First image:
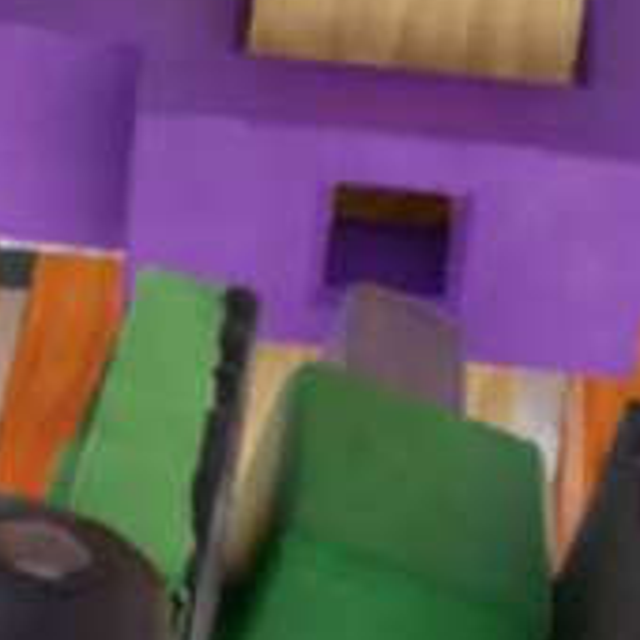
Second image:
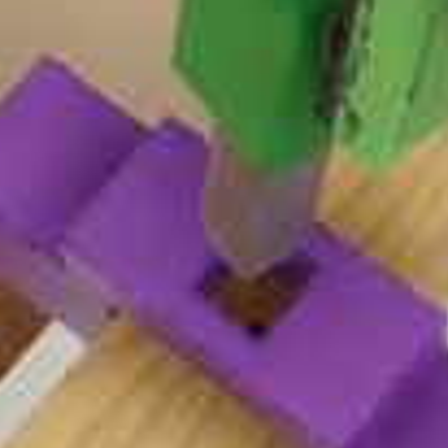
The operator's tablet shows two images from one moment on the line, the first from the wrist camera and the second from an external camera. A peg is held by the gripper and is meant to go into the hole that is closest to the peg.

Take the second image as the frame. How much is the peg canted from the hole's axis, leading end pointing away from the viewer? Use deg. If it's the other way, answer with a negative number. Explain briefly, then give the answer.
Leading end at (248, 252)
30 mm back along its center line: (285, 74)
If it were straight, that would be at (234, 128)
The difference has a component of 52.3 px away from the viewer
At about 10.29 px/mm, that's 52.3 / 10.29 = 5.1 mm
Its rear end leans asin(5.1 / 30) = 10° that way, so its leading end points toward the viewer
Final answer: -10

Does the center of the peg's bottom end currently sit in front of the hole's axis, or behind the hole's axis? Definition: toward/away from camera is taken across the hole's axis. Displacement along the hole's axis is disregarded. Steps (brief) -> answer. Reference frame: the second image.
The second image: leading end at (248, 252), hole at (250, 277)
The first image: leading end at (388, 327), hole at (388, 249)
Let g be the gap along the axis, d the offset away from the second image's camera, and s the offset to the right in the second image
s ≈ 0.0 mm
In the second image it looks 2.4 mm out along the axis: 0.36 g + 0.93 d = 2.4
In the first image it looks 5.1 mm out along the axis: 0.56 g - 0.6 d - 0.56 s = 5.1
Solving: g = 8.4 mm, d = -0.7 mm
Final answer: In front

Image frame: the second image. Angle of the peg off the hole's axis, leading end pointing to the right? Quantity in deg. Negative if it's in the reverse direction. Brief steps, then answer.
Leading end at (248, 252)
30 mm back along its center line: (285, 74)
If it were straight, that would be at (234, 128)
The difference has a component of 56.9 px to the right
At about 11.3 px/mm, that's 56.9 / 11.3 = 5.0 mm
Its rear end leans asin(5.0 / 30) = 10° that way, so its leading end points to the left
Final answer: -10

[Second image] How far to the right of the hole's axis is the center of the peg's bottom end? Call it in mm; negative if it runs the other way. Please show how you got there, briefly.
Leading end at (248, 252), hole at (250, 277)
Gap along the axis ≈ 8.3 mm
Pushed straight in, it lands at (251, 283)
Its miss has a component of 0.5 px to the right
Scale that way ≈ 10.03 px/mm
Offset = 0.5 / 10.03 = 0.0 mm
Final answer: 0.0

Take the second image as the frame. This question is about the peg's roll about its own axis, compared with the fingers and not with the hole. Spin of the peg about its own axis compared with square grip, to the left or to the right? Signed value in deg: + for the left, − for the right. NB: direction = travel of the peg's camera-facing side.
6

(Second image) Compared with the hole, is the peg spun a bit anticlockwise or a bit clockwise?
clockwise

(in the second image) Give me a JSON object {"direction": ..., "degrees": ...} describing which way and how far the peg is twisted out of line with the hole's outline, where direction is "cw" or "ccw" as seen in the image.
{"direction": "cw", "degrees": 16}
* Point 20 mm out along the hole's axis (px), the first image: (371, 429)
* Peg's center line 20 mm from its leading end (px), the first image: (379, 452)
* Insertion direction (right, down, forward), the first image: [0.13, -0.65, 0.75]
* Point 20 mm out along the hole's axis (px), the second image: (242, 200)
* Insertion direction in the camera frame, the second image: [0.07, 0.43, 0.90]
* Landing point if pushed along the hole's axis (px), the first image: (395, 256)
